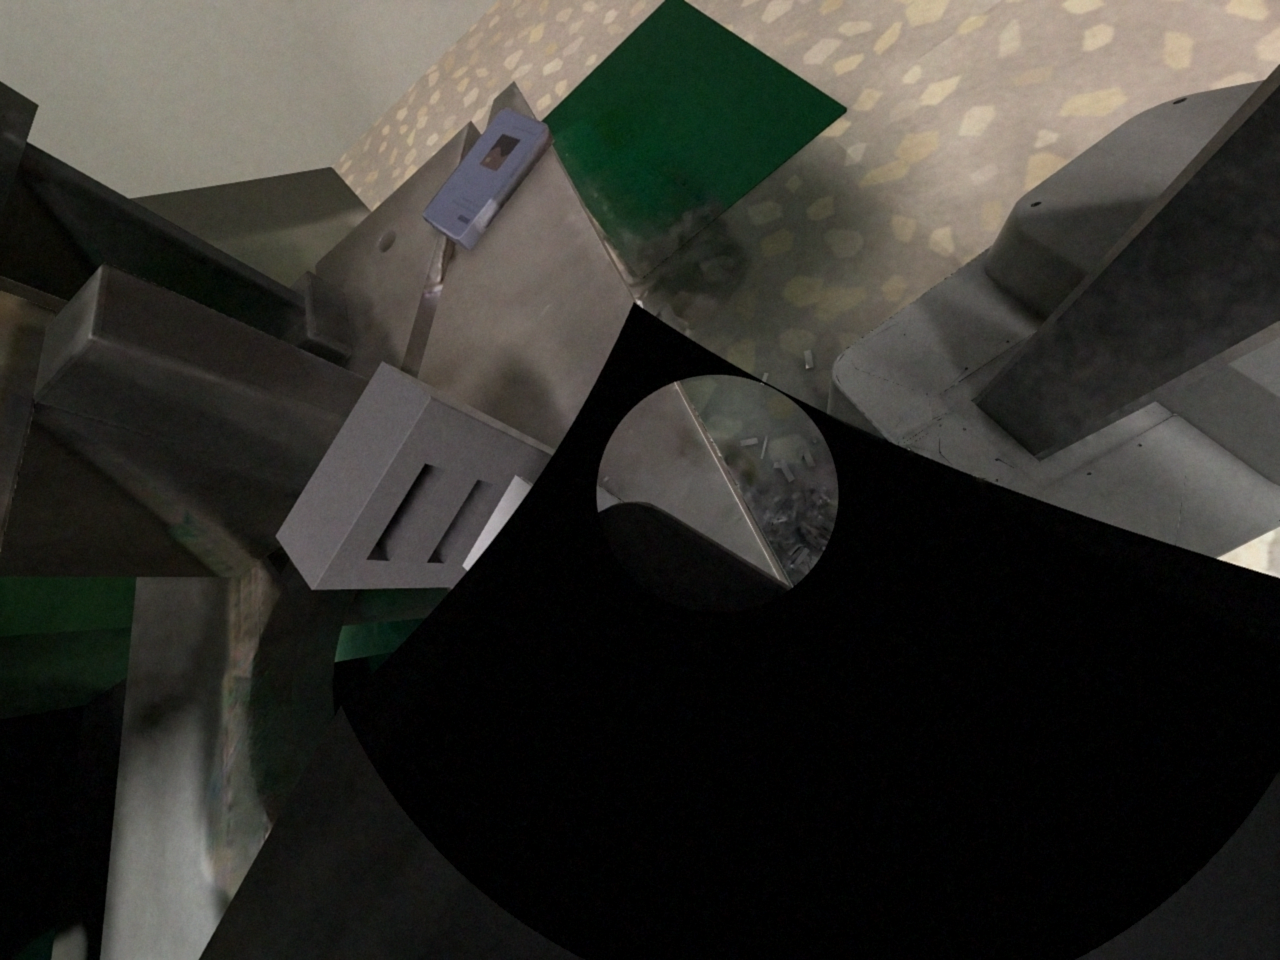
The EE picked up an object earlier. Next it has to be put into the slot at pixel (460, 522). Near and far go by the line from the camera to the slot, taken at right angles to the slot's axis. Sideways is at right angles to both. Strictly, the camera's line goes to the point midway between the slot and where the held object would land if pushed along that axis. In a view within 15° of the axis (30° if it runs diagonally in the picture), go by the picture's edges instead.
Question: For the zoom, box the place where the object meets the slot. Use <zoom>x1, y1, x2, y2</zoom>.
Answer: <zoom>270, 300, 590, 620</zoom>
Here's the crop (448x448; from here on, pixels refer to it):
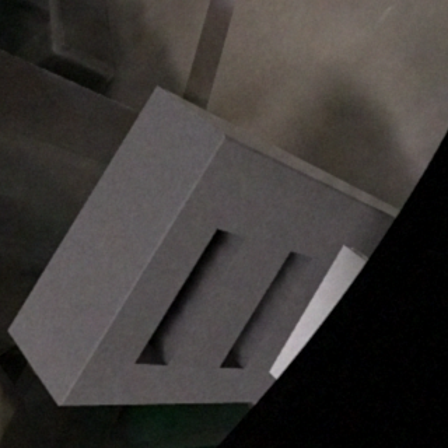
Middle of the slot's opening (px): (266, 311)
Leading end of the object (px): (312, 309)
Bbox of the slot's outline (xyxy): [218, 250, 312, 369]
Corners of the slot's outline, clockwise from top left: (290, 250), (312, 257), (244, 369), (218, 367)
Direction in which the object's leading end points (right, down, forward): [-0.77, -0.49, 0.42]
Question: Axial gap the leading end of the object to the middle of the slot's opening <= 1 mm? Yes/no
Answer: No
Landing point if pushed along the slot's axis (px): (236, 243)
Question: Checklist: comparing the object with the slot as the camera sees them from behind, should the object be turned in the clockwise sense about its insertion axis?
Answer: Yes
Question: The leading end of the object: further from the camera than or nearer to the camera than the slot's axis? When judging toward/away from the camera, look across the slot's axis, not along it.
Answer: Nearer
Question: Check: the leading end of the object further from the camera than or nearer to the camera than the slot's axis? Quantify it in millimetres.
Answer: Nearer, 27.8 mm
